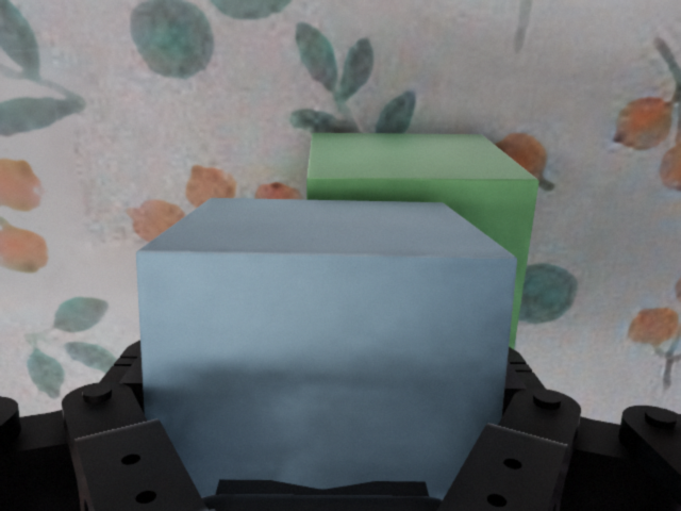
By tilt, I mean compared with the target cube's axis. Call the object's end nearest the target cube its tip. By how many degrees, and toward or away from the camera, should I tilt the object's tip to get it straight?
8 degrees, toward the camera.
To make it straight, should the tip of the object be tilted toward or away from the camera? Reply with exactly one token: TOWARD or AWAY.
TOWARD
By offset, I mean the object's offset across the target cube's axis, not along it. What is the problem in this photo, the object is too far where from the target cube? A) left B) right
A
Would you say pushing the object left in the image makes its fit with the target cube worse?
Yes
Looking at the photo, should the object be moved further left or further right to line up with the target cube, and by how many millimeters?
Further right, 29.5 mm
